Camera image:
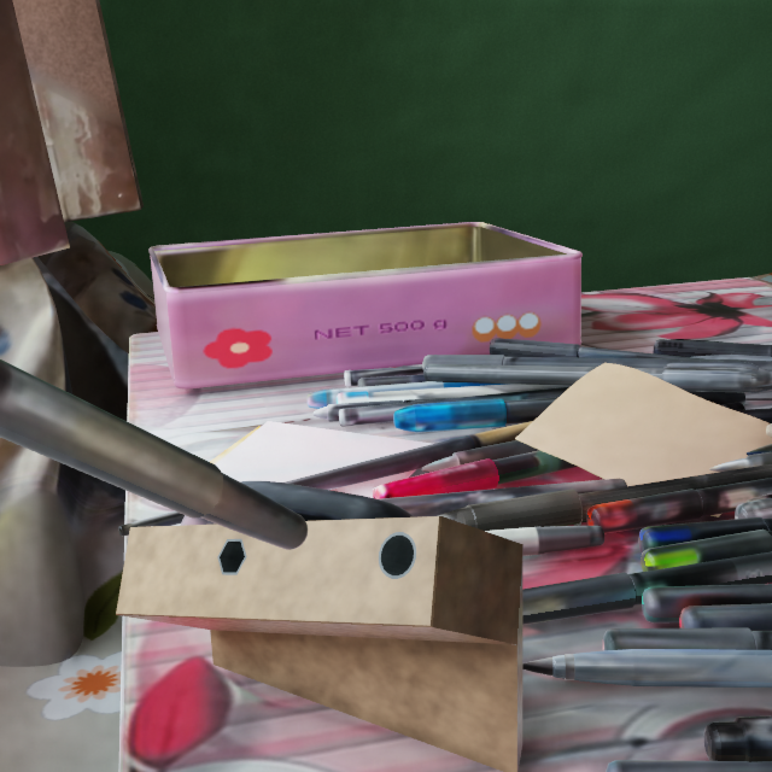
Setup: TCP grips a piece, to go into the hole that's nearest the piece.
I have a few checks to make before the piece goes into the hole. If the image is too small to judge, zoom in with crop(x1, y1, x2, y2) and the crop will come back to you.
crop(230, 400, 510, 680)
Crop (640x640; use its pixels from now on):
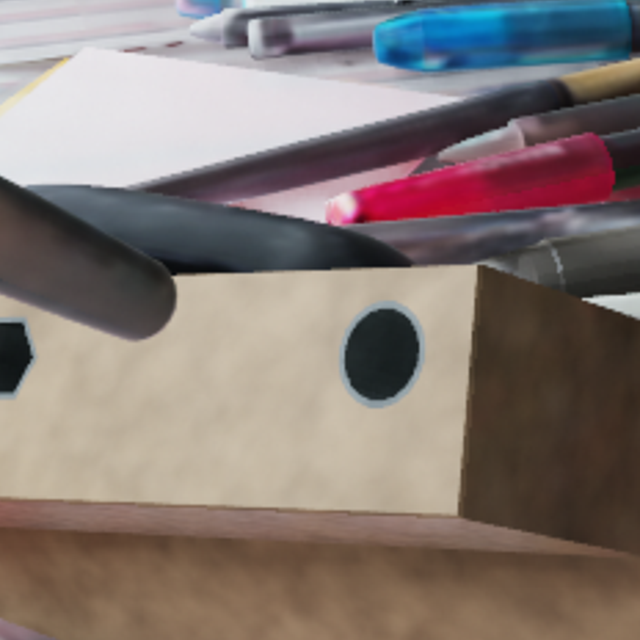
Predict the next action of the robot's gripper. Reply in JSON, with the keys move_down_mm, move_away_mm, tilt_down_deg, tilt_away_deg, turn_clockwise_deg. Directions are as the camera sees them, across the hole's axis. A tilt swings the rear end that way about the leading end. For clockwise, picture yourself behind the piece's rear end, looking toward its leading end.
{"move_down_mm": -1.2, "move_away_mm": -3.0, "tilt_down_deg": 6, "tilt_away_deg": 3, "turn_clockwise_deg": 0}
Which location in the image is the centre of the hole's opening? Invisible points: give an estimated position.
(381, 354)
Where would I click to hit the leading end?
(151, 305)
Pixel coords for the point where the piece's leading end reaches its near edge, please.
(182, 314)
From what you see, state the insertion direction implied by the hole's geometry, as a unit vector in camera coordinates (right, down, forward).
[0.60, 0.29, 0.75]
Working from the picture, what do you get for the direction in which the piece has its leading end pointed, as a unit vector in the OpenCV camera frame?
[0.53, 0.38, 0.76]
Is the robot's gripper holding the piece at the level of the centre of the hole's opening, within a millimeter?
No
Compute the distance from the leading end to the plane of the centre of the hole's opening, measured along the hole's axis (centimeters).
2.6 cm
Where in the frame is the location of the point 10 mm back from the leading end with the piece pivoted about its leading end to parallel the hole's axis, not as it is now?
(63, 280)
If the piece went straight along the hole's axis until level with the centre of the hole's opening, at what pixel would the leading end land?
(351, 360)
